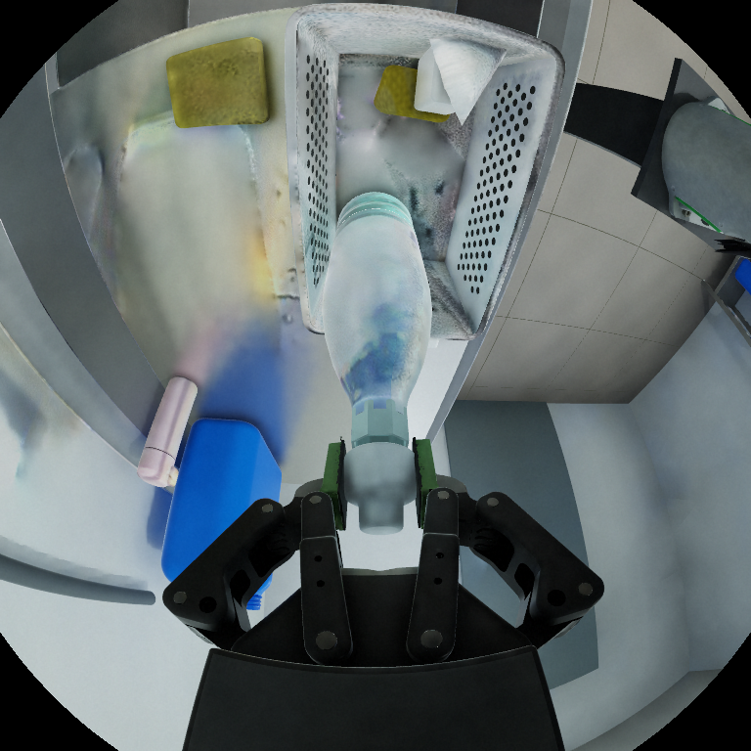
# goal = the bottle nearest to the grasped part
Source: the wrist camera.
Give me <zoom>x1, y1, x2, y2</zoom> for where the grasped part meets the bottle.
<zoom>290, 420, 450, 580</zoom>
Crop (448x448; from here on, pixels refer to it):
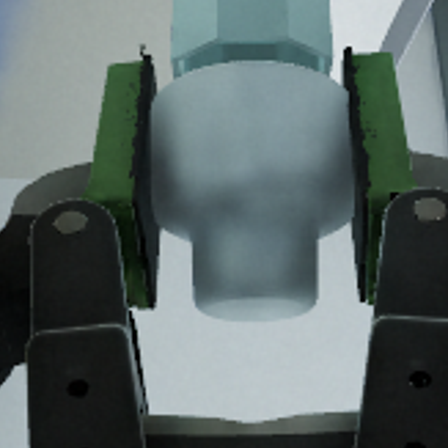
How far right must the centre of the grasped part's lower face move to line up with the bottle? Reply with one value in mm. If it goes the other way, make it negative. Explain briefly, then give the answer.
Leading end at [251, 107], bottle at [251, 74]
Gap along the axis ≈ 5.4 mm
Pushed straight on, it lands at [251, 79]
Its miss has a component of 0.8 px left
Scale that way ≈ 5.78 px/mm
Offset = 0.8 / 5.78 = 0.1 mm
Final answer: 0.1
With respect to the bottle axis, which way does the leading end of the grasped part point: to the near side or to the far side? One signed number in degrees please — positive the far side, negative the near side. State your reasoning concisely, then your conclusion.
If it were straight, the grasped part would be seen about 67° from end-on
It's seen about 63° from end-on
Its rear end leans 67 - 63 = 4° to the near side, so its leading end points to the far side
Final answer: 4
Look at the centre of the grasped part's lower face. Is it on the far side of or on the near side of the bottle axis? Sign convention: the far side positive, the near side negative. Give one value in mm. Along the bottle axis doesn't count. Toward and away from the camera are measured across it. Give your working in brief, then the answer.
Leading end at [251, 107], bottle at [251, 74]
Gap along the axis ≈ 5.4 mm
Pushed straight on, it lands at [251, 79]
Its miss has a component of 4.9 px to the far side
Scale that way ≈ 2.47 px/mm
Offset = 4.9 / 2.47 = 2.0 mm
Final answer: 2.0
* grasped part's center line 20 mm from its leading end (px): [253, 216]
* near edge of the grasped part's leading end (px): [250, 56]
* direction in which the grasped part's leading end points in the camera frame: [-0.01, -0.74, 0.67]
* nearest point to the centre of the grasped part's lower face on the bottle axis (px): [252, 102]
